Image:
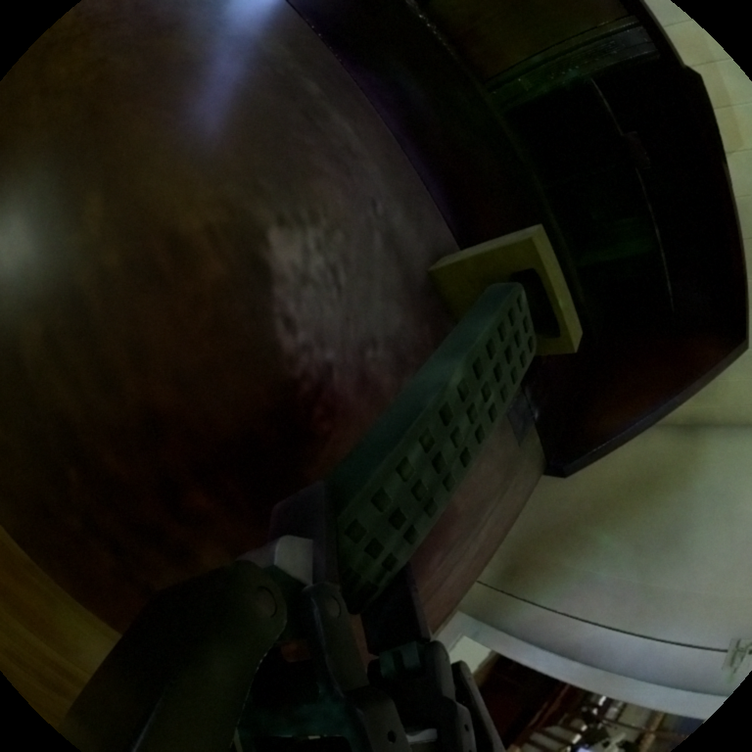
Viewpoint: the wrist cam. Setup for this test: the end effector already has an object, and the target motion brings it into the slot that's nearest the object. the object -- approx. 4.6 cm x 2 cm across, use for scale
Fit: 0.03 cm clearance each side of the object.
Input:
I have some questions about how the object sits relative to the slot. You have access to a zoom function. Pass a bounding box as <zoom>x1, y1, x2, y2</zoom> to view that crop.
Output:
<zoom>260, 180, 680, 600</zoom>
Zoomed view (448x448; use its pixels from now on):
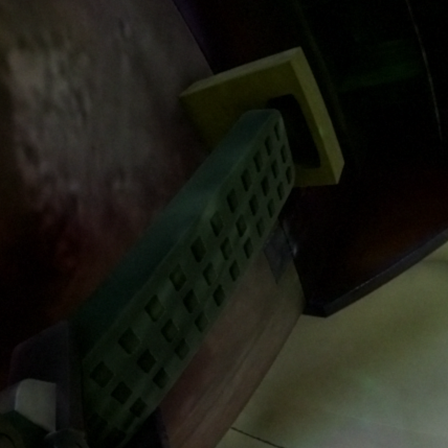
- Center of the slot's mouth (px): [293, 134]
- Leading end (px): [274, 143]
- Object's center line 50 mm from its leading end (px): [235, 204]
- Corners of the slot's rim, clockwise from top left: [261, 101], [294, 92], [323, 167], [291, 170]
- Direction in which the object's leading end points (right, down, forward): [0.61, -0.65, 0.46]
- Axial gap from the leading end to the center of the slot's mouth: 13.5 mm
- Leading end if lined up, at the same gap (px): [286, 147]
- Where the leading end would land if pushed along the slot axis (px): [281, 130]

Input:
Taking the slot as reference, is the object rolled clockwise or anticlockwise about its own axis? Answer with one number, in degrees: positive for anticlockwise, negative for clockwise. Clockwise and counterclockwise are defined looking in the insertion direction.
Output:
-9

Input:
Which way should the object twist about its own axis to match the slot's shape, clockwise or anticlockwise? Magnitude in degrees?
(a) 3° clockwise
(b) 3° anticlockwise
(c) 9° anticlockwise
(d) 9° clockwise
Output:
c

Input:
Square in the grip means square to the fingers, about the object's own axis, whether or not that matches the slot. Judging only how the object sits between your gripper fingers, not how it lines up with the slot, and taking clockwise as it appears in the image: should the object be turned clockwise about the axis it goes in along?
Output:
No

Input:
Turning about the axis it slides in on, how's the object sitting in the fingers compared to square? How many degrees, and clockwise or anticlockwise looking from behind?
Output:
7 degrees clockwise

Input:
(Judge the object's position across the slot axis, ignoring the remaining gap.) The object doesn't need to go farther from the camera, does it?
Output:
No, it doesn't.

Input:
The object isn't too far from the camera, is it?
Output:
Yes, it is.

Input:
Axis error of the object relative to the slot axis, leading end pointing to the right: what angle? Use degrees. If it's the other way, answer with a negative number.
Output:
0
